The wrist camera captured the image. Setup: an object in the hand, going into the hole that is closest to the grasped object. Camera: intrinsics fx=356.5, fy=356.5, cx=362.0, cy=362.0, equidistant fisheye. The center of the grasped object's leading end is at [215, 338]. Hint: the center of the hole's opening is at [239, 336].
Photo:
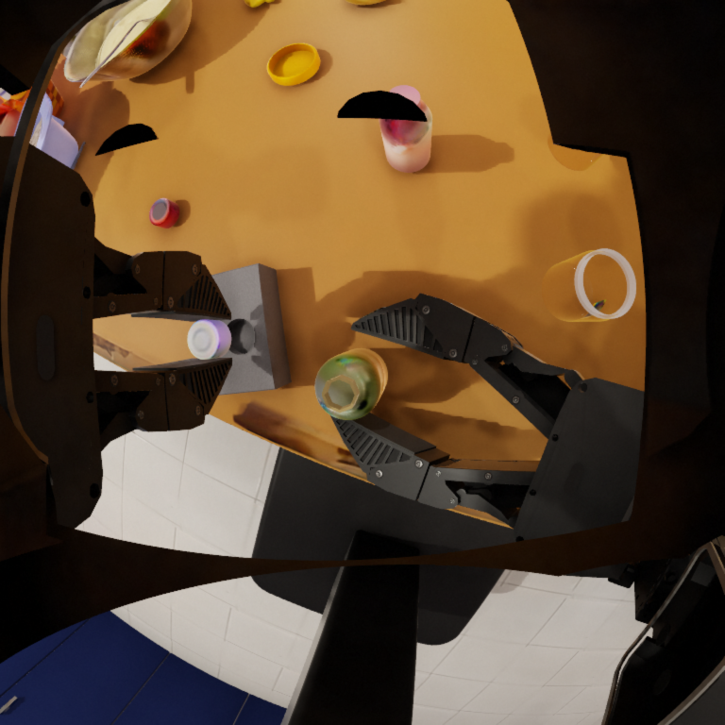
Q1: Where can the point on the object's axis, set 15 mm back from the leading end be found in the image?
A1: [202, 339]
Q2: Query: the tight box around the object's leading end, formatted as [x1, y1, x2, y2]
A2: [200, 319, 232, 357]
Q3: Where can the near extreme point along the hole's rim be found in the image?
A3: [255, 335]
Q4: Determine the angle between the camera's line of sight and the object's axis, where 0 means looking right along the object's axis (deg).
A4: 31 deg
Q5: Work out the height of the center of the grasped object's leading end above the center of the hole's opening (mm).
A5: 25 mm
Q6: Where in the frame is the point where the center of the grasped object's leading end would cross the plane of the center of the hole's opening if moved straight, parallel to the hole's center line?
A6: [235, 337]
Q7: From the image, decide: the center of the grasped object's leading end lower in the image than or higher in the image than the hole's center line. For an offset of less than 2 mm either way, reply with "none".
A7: none
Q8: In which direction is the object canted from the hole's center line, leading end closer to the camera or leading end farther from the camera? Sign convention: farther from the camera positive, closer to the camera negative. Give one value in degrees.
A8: 1
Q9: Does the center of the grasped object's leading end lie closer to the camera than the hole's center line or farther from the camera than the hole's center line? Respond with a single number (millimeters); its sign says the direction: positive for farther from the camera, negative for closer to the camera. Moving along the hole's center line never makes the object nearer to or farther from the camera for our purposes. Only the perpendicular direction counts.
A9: 3
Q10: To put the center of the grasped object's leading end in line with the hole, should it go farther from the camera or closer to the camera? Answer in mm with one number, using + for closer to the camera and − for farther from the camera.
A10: 3
